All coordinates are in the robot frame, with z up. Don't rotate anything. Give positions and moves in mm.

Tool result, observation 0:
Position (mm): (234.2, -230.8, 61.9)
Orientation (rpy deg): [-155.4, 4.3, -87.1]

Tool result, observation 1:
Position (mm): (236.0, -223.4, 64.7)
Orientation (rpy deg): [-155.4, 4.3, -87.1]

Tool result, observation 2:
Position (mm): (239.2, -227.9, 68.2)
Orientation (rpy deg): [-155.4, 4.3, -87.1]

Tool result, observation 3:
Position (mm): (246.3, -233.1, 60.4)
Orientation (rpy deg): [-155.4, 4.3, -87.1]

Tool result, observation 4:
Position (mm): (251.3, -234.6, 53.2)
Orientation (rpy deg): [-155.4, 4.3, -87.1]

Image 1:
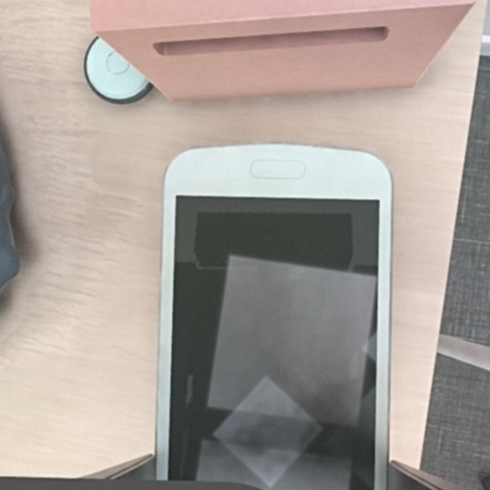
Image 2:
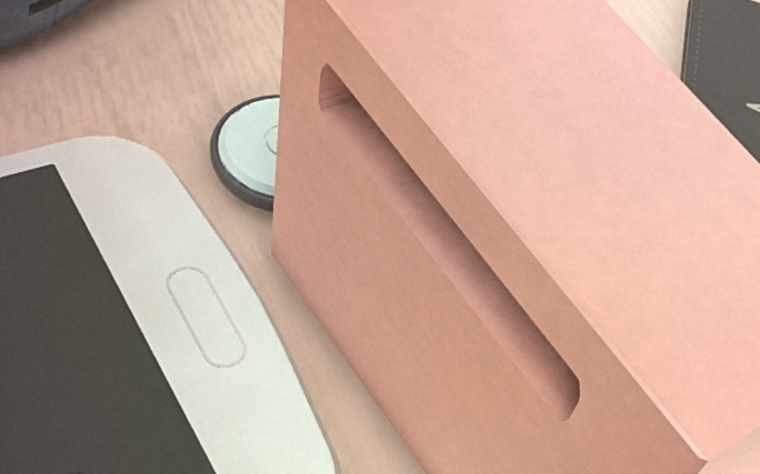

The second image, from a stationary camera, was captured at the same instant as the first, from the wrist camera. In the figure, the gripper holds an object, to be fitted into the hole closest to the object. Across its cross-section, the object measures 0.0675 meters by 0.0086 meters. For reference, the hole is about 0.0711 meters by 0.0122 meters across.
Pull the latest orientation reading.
[-155.4, 4.3, -87.1]
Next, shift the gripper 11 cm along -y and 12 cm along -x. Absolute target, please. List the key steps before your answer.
Now at (251.3, -234.6, 53.2)
Move by (-120.0, -110.0, 0.0)
x: 251.3 - 120.0 = 131.3
y: -234.6 - 110.0 = -344.6
z: 53.2 + 0.0 = 53.2
Final answer: (131.3, -344.6, 53.2)
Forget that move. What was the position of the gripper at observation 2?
(239.2, -227.9, 68.2)
